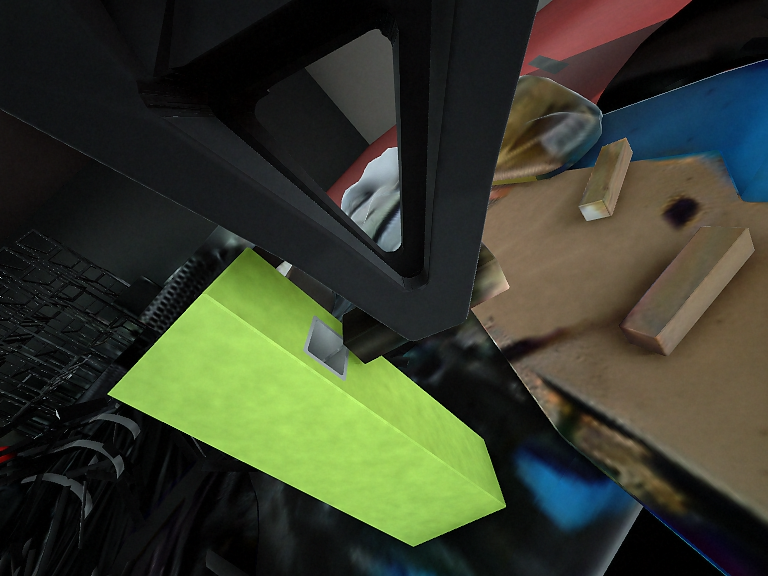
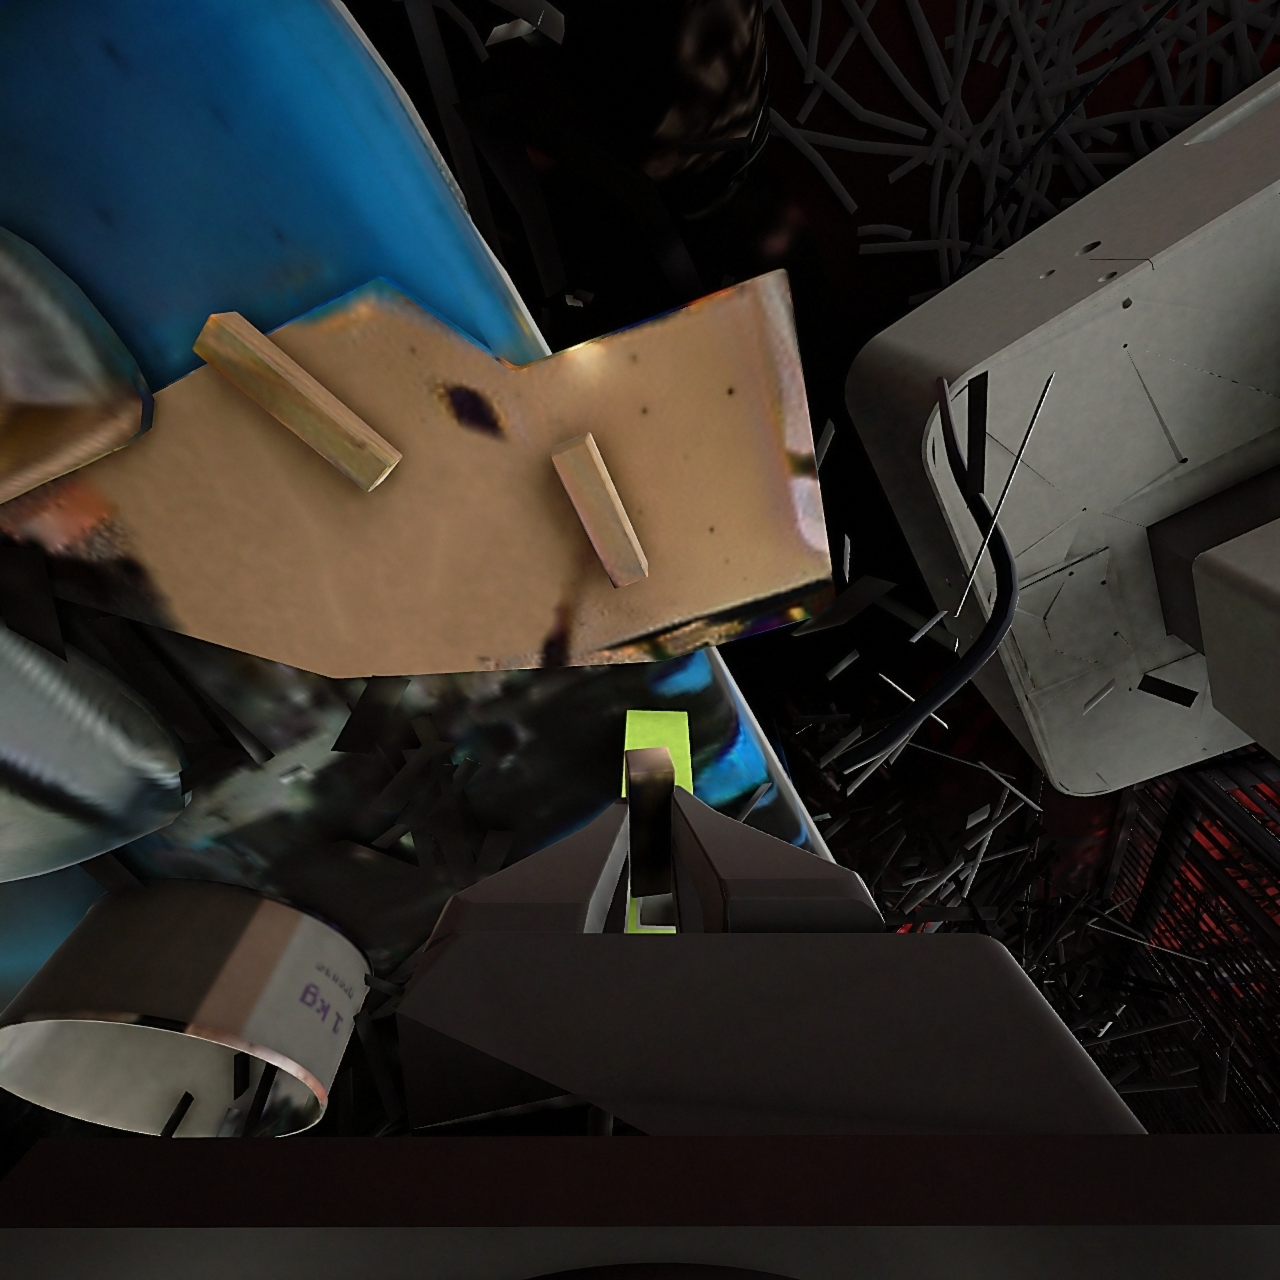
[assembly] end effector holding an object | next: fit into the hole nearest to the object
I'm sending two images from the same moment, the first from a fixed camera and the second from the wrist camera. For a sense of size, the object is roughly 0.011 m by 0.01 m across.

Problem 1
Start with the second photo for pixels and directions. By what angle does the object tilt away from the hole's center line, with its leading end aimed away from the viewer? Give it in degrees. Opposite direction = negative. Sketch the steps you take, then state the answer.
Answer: Leading end at [649, 881]
30 mm back along its center line: [649, 793]
If it were straight, that would be at [652, 808]
The difference has a component of 16.6 px away from the viewer
At about 3.26 px/mm, that's 16.6 / 3.26 = 5.1 mm
Its back end leans asin(5.1 / 30) = 10° that way, so its leading end points toward the viewer
Answer: -10
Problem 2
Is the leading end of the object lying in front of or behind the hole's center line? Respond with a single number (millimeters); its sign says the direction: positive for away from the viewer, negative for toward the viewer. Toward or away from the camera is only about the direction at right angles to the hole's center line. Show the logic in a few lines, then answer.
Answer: The second photo: leading end at [649, 881], hole at [663, 905]
The first photo: leading end at [352, 339], hole at [329, 346]
Let g be the gap along the axis, d the offset away from the second photo's camera, and s the offset to the right in the second photo
s ≈ -4.0 mm
In the second photo it looks 5.4 mm out along the axis: 0.51 g + 0.86 d + 0.02 s = 5.4
In the first photo it looks 5.9 mm out along the axis: 0.84 g + 0.21 d - 0.5 s = 5.9
Solving: g = 3.6 mm, d = 4.2 mm
Answer: 4.2
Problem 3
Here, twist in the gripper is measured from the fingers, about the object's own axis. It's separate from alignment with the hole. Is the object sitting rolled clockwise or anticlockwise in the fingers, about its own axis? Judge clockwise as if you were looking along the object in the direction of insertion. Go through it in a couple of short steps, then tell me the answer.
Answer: Across its leading end, its midline runs from [629, 884] to [669, 879]
Square in the fingers, that would run from [629, 881] to [669, 881]
So it's rolled about 8° anticlockwise
Answer: Anticlockwise
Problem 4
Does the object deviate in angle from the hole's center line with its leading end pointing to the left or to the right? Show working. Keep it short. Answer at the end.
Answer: Leading end at [649, 881]
30 mm back along its center line: [649, 793]
If it were straight, that would be at [652, 808]
The difference has a component of 5.0 px to the left
At about 4.09 px/mm, that's 5.0 / 4.09 = 1.2 mm
Its back end leans asin(1.2 / 30) = 2° that way, so its leading end points to the right
Answer: Right
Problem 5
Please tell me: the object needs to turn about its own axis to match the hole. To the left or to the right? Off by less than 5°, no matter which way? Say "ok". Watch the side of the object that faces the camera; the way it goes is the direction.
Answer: Left
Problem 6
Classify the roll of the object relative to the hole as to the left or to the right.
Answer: Right
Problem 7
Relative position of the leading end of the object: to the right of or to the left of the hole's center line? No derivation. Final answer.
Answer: Left
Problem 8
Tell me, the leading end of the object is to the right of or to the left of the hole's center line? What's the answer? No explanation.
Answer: Left
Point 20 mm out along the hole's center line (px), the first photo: [388, 300]
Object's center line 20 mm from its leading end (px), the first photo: [418, 303]
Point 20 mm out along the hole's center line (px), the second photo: [666, 860]
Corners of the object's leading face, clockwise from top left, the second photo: [627, 869], [666, 865], [673, 894], [631, 899]
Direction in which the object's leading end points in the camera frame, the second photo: [0.01, 0.91, 0.41]
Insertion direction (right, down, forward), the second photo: [-0.02, 0.83, 0.56]
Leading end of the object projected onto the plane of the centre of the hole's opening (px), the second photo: [649, 889]
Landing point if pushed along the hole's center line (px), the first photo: [343, 347]
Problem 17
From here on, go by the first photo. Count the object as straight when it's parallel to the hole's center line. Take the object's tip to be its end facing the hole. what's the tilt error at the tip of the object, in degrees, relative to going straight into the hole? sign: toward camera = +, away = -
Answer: +6°
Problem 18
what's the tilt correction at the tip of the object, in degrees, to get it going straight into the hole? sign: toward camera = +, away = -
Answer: -6°
